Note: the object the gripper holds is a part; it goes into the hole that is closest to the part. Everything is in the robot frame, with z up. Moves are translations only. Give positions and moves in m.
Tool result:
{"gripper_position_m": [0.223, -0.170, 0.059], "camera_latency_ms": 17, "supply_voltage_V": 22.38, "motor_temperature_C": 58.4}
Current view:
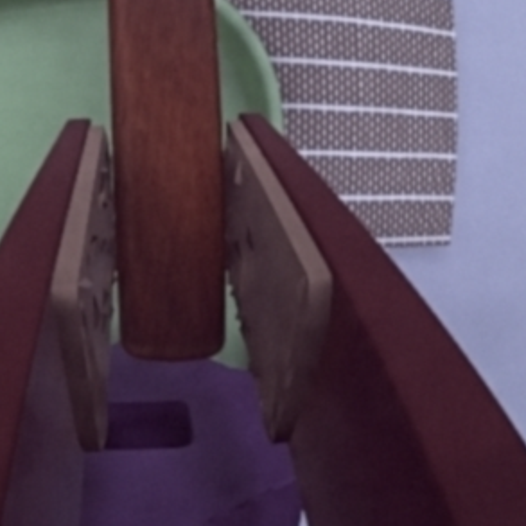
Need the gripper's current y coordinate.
-0.170 m
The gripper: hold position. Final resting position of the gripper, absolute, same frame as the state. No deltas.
[0.223, -0.170, 0.059]
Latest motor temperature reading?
58.4 C
